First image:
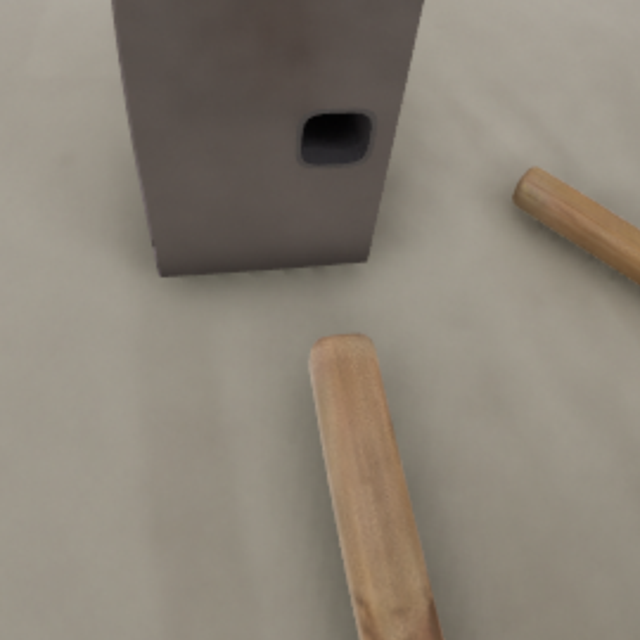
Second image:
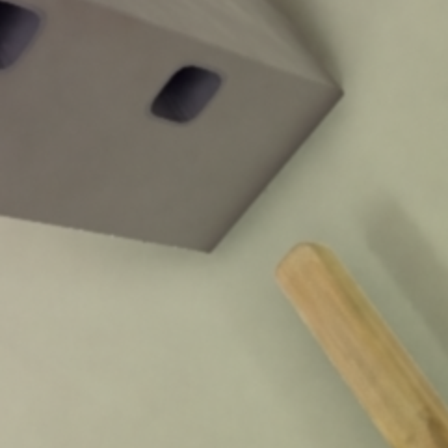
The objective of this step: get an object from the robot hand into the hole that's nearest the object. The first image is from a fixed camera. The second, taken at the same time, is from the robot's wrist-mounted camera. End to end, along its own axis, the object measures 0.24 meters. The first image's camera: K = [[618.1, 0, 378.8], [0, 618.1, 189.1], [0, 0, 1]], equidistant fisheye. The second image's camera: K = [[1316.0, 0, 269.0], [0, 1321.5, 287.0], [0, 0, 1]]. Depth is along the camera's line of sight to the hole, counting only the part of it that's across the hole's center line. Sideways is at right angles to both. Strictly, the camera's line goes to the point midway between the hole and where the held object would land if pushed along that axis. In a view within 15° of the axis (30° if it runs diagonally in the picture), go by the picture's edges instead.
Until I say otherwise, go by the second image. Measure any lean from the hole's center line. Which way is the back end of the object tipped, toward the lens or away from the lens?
Away from the lens

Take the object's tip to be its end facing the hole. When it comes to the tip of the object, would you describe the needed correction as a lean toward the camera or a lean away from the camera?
Away

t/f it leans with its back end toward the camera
false

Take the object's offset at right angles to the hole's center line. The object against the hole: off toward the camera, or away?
away

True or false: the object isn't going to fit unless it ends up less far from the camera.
True
